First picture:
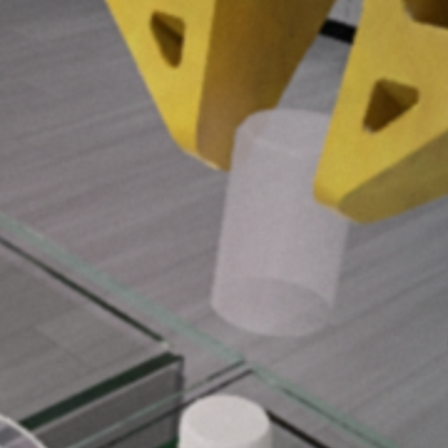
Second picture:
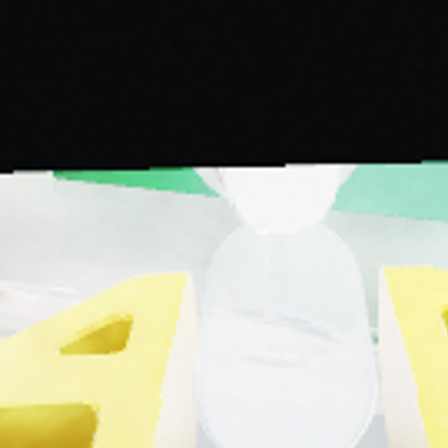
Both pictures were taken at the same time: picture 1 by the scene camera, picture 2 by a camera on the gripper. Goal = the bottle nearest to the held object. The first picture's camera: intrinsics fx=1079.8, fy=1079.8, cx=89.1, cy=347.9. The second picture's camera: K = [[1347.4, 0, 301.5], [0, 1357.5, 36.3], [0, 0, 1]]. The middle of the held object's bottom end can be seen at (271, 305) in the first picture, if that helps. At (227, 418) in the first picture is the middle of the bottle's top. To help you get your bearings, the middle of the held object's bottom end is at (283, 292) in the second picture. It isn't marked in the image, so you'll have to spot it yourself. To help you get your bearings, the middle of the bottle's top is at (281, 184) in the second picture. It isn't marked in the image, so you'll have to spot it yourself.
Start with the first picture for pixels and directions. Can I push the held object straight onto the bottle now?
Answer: Not yet. Swing the held object's back end 2° to the near side, pivoting on its leading end. Shift the held object 4 mm left and 7 mm to the near side. Then guide it straight on.
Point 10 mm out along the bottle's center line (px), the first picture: (235, 359)
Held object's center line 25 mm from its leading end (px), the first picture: (301, 128)
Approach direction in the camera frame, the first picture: [-0.03, 0.83, 0.55]
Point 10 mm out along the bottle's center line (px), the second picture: (282, 206)
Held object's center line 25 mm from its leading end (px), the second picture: (285, 395)
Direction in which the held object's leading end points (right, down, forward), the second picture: [-0.02, -0.16, 0.99]
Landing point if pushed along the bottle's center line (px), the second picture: (281, 252)
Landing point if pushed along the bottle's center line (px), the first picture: (258, 394)
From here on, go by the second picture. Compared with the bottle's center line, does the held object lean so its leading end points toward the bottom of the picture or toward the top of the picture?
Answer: Up
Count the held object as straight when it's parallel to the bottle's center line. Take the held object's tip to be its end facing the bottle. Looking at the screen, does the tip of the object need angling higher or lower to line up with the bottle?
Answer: Lower
